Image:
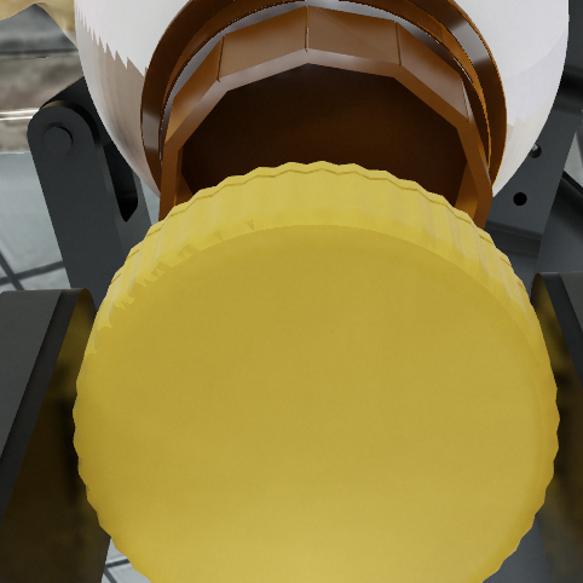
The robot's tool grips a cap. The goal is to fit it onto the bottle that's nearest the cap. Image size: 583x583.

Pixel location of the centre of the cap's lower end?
(320, 382)

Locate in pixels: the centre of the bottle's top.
(325, 209)

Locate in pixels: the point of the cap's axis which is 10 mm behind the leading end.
(319, 433)

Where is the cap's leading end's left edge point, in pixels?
(93, 381)

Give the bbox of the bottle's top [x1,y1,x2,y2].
[159, 51, 491, 339]

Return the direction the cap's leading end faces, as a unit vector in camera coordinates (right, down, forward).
[-0.06, -0.45, 0.89]

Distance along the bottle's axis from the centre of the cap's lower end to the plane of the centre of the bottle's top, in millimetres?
23 mm

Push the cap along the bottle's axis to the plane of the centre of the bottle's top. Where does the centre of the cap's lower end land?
(320, 236)

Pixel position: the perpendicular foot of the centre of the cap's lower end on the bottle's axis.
(326, 353)

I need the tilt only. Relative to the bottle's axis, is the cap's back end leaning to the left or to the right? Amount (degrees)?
0 deg

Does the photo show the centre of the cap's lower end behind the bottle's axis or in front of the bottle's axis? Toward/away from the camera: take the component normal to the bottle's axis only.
behind

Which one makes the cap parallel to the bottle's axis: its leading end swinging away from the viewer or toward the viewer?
toward

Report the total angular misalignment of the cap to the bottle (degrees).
16
